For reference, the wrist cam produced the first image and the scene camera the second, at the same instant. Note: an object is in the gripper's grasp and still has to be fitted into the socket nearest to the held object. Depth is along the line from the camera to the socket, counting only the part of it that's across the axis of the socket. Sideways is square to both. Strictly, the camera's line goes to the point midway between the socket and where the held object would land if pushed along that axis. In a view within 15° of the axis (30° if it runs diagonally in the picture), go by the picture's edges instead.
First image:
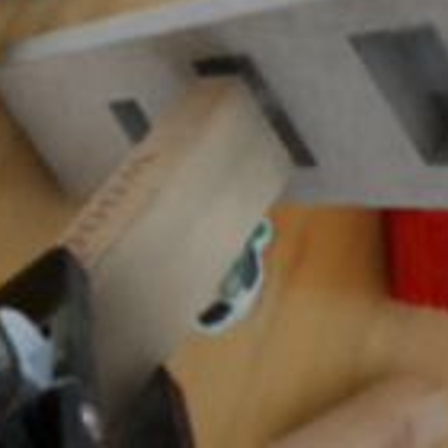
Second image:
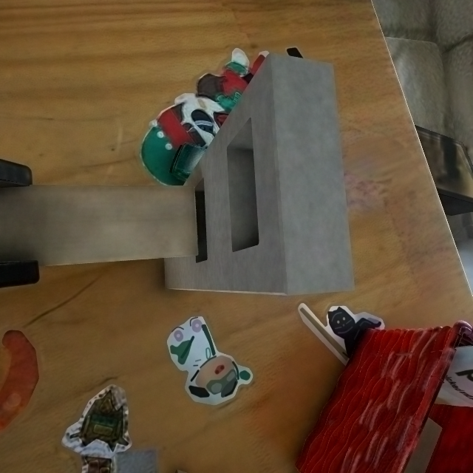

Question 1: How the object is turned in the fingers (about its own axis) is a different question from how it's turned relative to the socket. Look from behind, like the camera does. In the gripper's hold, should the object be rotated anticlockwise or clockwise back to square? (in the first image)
It should be rotated anticlockwise by 4 degrees.
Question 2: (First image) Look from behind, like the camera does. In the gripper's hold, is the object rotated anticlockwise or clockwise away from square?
It's rotated clockwise by 4 degrees.
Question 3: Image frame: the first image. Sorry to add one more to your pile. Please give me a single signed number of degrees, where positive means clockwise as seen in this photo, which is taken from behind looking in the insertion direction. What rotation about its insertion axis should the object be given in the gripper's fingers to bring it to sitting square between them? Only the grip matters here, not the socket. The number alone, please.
-4
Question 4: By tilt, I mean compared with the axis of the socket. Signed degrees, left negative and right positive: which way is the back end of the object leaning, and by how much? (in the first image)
+3°
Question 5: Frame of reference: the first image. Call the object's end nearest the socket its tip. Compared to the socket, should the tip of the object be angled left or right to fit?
Right.
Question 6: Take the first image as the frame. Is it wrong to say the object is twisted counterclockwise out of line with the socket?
Yes
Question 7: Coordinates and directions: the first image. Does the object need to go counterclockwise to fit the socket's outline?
Yes
